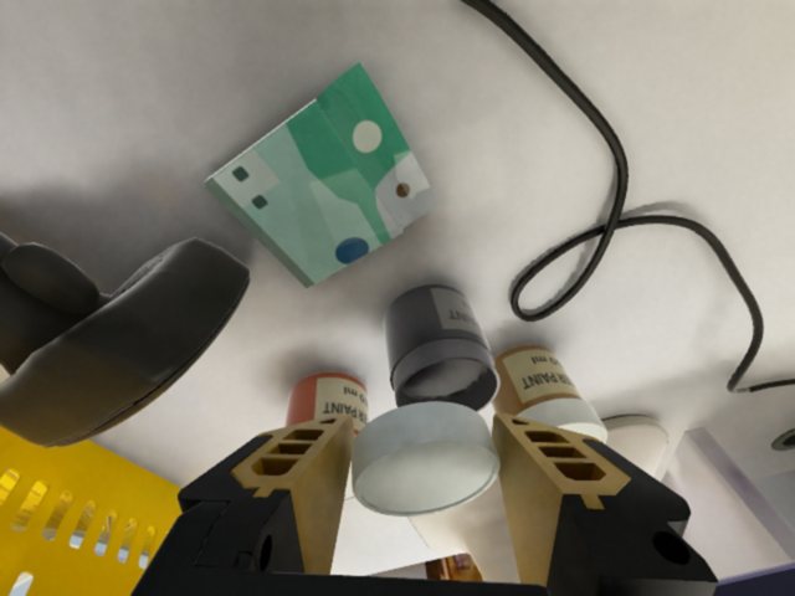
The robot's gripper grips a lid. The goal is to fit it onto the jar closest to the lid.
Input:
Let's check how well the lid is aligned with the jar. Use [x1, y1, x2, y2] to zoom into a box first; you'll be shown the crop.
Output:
[310, 300, 590, 580]
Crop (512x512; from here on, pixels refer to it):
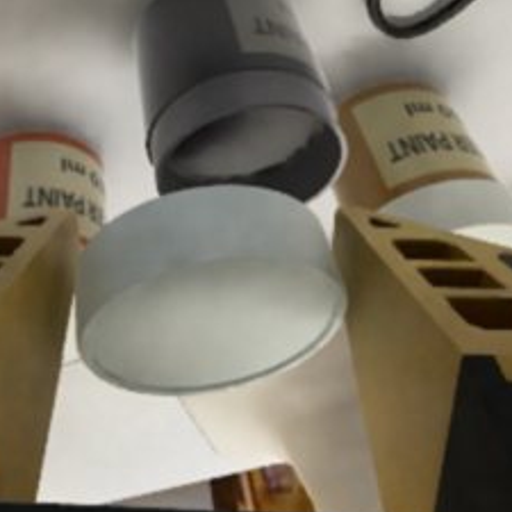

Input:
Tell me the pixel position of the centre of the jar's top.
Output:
[251, 170]

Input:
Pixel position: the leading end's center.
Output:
[201, 263]

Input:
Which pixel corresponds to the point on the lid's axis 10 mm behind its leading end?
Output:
[209, 308]

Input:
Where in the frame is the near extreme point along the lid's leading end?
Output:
[178, 187]

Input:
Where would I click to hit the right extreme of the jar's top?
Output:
[347, 149]

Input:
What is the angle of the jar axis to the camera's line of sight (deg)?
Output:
55

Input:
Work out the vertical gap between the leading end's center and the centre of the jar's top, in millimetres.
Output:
24.2

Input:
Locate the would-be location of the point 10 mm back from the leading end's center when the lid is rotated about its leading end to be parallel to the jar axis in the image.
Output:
[209, 309]

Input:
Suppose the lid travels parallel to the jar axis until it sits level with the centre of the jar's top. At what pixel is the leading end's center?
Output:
[184, 171]

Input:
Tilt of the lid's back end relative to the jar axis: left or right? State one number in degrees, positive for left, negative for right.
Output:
0

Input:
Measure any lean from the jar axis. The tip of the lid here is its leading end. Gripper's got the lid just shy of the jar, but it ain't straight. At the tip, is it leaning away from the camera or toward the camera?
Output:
Away

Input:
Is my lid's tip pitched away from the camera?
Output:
Yes.

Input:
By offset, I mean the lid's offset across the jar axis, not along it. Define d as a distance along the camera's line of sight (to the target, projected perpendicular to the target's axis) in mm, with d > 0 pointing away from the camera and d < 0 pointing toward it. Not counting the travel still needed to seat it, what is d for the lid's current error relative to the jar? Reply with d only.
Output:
-5.5
